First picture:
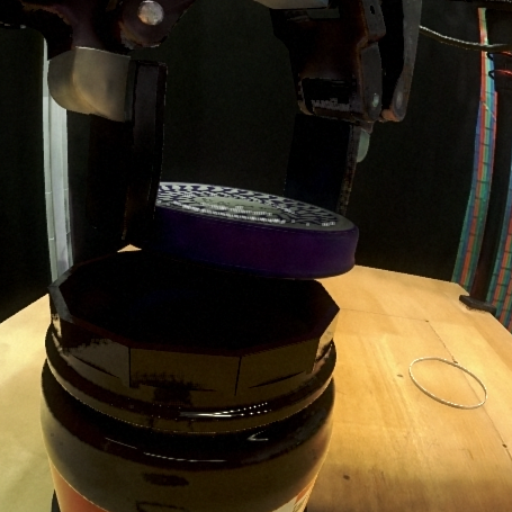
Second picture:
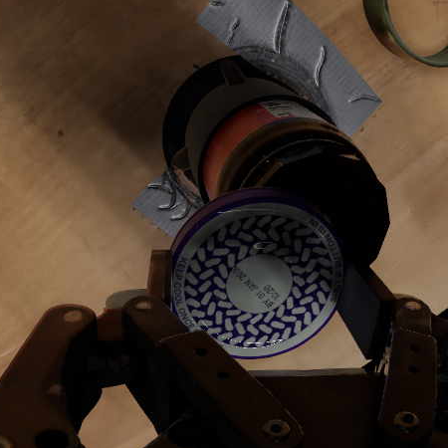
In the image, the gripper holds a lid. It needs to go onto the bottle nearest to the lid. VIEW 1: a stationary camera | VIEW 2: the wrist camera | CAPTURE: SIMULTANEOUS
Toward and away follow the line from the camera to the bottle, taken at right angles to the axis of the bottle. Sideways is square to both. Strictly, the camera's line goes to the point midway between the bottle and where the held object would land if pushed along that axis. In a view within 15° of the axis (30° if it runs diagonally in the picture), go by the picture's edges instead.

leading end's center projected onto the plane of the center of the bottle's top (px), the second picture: (253, 266)
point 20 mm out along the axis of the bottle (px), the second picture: (338, 255)
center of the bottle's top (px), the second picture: (319, 229)
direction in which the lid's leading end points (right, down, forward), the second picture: [0.02, -0.43, 0.90]
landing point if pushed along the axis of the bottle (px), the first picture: (231, 252)
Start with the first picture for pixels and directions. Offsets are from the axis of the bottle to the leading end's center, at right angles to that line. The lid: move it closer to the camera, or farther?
Closer
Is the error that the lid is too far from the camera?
Yes
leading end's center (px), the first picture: (233, 234)
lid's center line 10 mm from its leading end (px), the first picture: (238, 198)
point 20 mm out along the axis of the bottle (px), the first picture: (199, 186)
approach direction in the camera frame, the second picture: [-0.03, -0.49, 0.87]
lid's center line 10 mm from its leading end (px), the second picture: (260, 286)
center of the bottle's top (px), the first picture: (194, 283)
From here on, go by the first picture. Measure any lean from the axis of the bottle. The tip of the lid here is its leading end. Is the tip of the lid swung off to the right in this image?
No.
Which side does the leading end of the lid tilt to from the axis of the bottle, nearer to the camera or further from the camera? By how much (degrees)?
further, 1°
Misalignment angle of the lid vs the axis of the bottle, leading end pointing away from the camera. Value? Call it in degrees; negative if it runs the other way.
1
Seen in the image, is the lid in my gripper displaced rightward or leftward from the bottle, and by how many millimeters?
Rightward, 8.2 mm
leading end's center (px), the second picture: (255, 273)
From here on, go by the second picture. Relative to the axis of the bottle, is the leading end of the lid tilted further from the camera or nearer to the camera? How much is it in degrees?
further, 4°
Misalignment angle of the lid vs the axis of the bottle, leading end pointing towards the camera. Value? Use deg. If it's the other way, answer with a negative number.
-4
